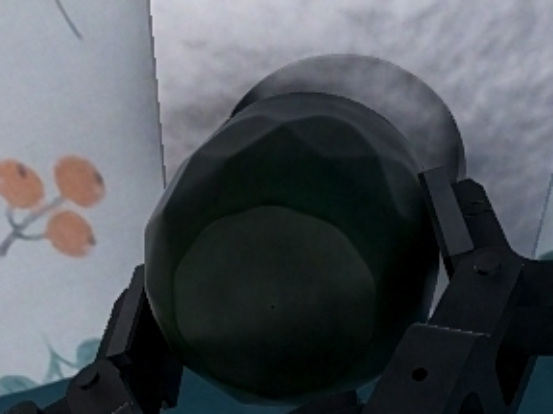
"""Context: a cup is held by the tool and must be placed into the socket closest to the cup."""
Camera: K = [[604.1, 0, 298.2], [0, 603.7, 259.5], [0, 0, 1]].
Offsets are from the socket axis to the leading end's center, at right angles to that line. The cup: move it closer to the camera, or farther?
Closer

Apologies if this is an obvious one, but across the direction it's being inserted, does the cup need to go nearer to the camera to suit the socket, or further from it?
nearer

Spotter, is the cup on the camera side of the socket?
No

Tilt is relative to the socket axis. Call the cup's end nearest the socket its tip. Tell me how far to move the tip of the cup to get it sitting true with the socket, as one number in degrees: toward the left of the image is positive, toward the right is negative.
4.3°

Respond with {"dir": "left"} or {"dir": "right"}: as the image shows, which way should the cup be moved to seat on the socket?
{"dir": "right"}

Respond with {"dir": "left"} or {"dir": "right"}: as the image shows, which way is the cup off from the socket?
{"dir": "left"}

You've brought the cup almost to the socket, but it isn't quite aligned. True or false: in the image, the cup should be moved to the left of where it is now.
False

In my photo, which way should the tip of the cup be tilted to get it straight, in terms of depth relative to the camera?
Toward the camera

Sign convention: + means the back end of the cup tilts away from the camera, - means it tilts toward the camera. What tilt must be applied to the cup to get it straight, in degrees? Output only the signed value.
+9.8

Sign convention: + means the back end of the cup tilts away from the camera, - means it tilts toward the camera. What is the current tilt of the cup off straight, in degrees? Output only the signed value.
-9.8
